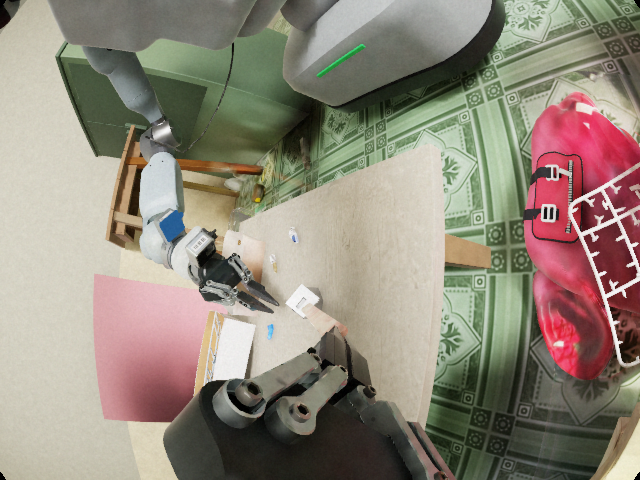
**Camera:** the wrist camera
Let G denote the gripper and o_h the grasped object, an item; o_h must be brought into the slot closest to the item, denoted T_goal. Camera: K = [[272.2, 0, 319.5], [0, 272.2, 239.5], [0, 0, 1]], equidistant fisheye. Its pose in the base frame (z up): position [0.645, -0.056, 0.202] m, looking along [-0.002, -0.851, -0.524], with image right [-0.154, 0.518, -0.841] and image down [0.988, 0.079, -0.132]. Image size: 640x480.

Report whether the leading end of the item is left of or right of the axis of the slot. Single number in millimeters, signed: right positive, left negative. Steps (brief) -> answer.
Leading end at [305, 307], slot at [301, 303]
Gap along the axis ≈ 2.3 mm
Pushed straight in, it lands at [305, 307]
Its miss has a component of 4.7 px right
Scale that way ≈ 0.81 px/mm
Offset = 4.7 / 0.81 = 5.8 mm
So: 5.8
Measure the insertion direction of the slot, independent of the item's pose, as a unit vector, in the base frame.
[0.35, -0.80, -0.49]
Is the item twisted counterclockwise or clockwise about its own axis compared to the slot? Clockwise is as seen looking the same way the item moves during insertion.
clockwise
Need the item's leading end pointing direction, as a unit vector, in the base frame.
[0.17, -0.90, -0.40]
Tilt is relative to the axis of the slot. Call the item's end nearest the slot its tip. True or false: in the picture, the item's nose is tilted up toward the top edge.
True
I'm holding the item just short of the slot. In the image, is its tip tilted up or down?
Up
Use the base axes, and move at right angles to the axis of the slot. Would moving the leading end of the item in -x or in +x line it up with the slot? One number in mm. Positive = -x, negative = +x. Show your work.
Move right ≈ -5.8 mm, along [-0.13, 0.47, -0.87]
Move down in the image ≈ -5.0 mm, along [0.93, 0.37, 0.06]
x: -5.8 × -0.13 + -5.0 × 0.93 = -3.9 mm
So: 3.9
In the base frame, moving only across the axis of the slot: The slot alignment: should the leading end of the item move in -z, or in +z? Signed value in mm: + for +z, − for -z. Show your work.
Move right ≈ -5.8 mm, along [-0.13, 0.47, -0.87]
Move down in the image ≈ -5.0 mm, along [0.93, 0.37, 0.06]
z: -5.8 × -0.87 + -5.0 × 0.06 = 4.7 mm
So: 4.7
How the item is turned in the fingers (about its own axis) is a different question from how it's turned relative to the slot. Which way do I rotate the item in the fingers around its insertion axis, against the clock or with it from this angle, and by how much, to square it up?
Against the clock, 14°
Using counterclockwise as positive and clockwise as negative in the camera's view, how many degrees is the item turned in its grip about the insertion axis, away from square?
-14°
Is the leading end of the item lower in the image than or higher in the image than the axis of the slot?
lower
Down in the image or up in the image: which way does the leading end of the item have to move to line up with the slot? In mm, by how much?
up, 5.0 mm
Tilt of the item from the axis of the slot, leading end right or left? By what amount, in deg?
left, 6°
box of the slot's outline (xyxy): [295, 296, 307, 309]
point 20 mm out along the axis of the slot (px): [300, 301]
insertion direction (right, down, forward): [-0.06, 0.35, 0.94]
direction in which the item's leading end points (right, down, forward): [-0.15, 0.15, 0.98]
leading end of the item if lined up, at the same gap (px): [301, 302]
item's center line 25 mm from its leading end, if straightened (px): [305, 304]
